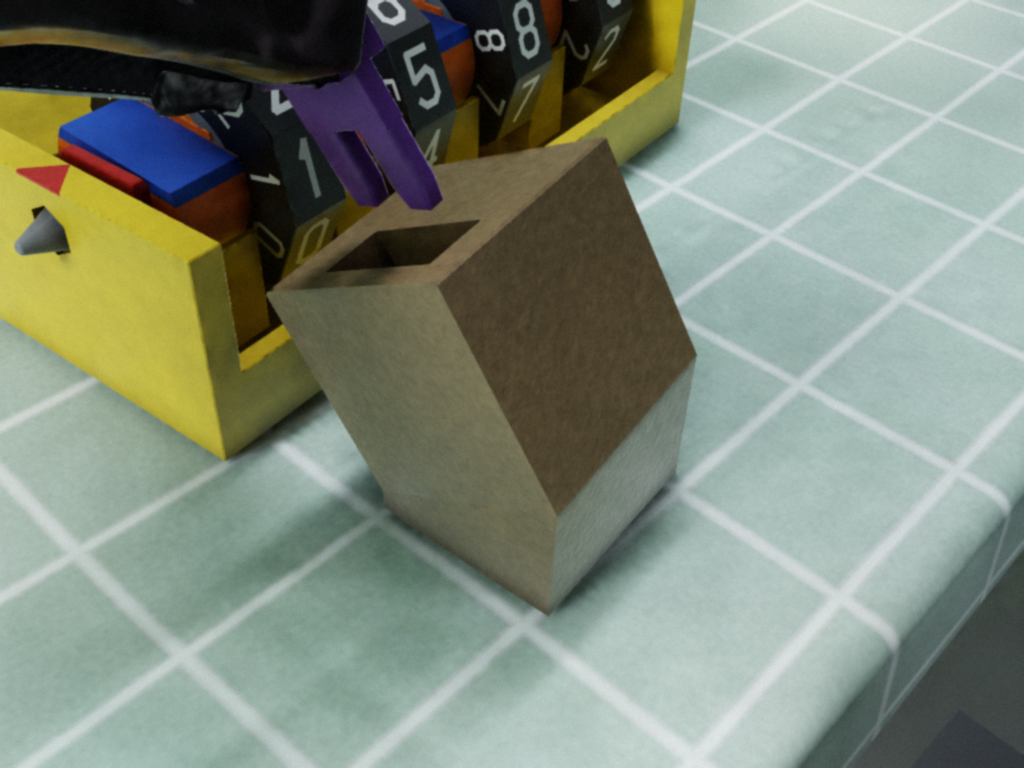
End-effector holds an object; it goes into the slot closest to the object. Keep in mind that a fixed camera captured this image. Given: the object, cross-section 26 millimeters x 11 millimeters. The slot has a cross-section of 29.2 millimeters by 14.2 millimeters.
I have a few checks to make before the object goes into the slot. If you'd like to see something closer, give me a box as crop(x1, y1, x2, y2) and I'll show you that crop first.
crop(230, 30, 580, 380)
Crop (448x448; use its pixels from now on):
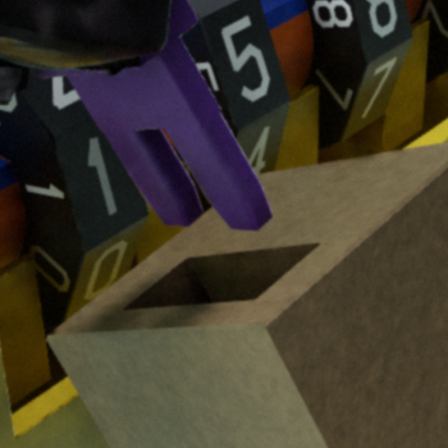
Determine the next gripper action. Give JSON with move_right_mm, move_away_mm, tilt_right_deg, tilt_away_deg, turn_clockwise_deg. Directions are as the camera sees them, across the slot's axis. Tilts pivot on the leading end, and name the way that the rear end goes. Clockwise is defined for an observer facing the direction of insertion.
{"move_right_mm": -3.5, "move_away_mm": -5.3, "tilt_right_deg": 3, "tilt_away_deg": 5, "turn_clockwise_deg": -8}
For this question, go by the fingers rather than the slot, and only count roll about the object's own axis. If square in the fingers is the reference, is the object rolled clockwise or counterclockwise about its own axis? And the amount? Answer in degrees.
Clockwise, 9°
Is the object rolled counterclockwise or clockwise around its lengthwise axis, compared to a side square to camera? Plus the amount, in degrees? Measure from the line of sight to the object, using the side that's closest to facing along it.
Counterclockwise, 27°
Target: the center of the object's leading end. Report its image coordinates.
(219, 223)
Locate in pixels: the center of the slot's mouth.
(218, 277)
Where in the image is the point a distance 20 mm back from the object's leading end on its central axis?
(145, 98)
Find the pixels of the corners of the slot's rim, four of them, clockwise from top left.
(121, 310), (186, 257), (322, 242), (255, 299)
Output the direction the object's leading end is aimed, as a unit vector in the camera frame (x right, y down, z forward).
[0.44, 0.74, 0.51]
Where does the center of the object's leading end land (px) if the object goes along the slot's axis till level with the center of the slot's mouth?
(236, 255)
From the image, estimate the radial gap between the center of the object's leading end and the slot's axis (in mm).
6 mm
